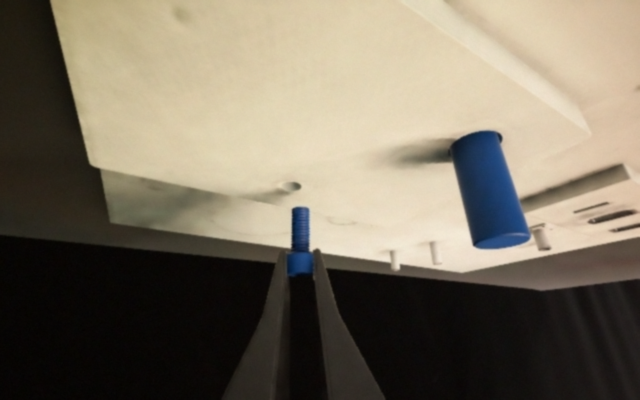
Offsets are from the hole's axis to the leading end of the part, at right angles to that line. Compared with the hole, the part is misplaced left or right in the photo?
Right
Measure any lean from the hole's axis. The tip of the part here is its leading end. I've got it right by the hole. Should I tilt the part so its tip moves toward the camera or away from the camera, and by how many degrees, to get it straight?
Tip away from the camera, 4°
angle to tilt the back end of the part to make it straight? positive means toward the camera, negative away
+4°
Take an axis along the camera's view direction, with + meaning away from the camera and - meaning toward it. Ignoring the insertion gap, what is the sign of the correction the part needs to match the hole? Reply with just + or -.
-
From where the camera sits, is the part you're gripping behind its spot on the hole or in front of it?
Behind
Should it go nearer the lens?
Yes
